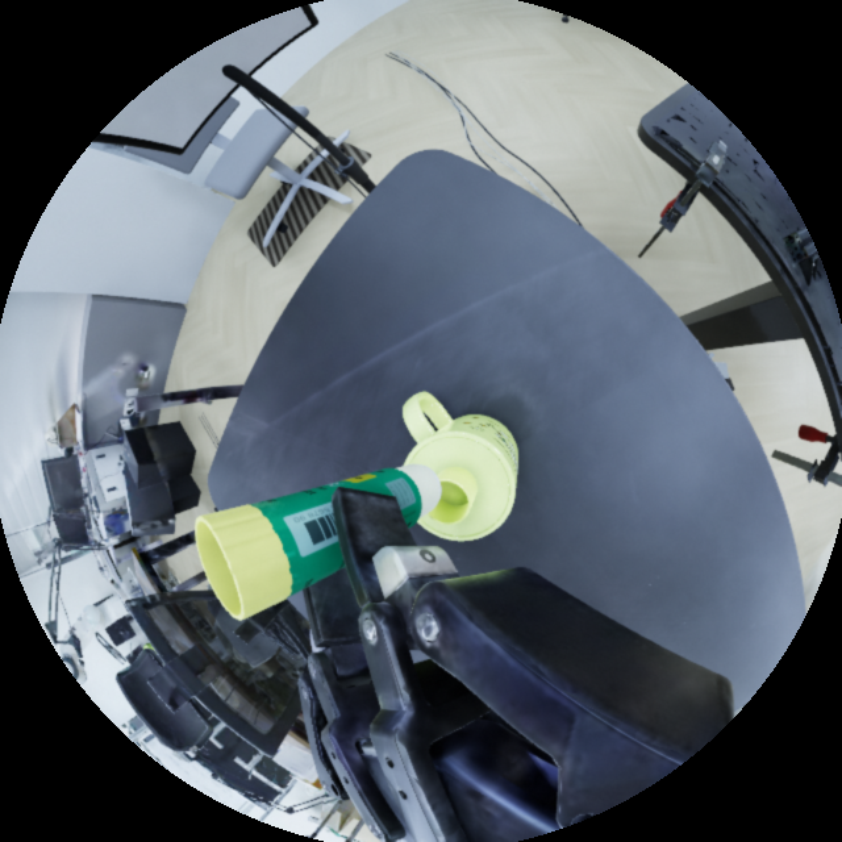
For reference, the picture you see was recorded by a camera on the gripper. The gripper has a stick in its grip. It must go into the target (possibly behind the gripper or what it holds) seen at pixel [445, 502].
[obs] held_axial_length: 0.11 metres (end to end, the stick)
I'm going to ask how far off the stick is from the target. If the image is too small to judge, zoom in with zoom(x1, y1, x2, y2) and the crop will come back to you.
zoom(210, 330, 510, 630)
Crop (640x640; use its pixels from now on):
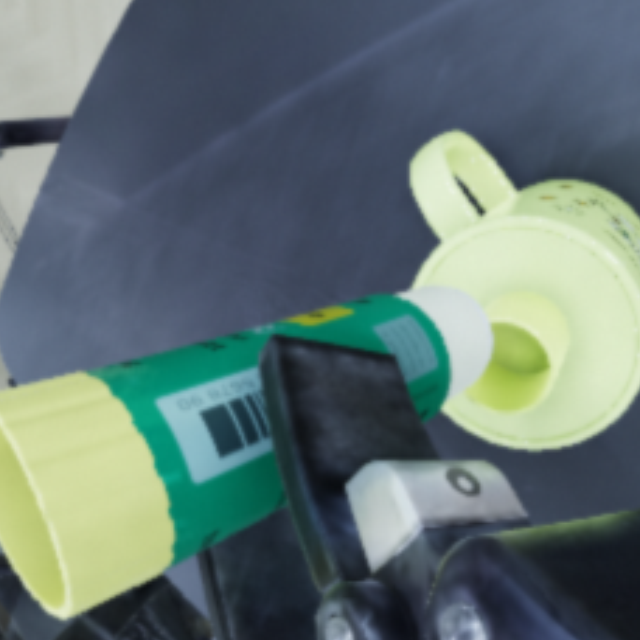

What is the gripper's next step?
Swing the stick's back end 11° right and 4° down in the image, pivoting on its leading end. Shift the stick 8 mm right and 17 mm down in the image. Then push it straight in.
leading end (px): [448, 335]
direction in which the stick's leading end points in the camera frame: [0.50, -0.04, 0.87]
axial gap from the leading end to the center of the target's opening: 24 mm
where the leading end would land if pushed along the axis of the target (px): [476, 307]
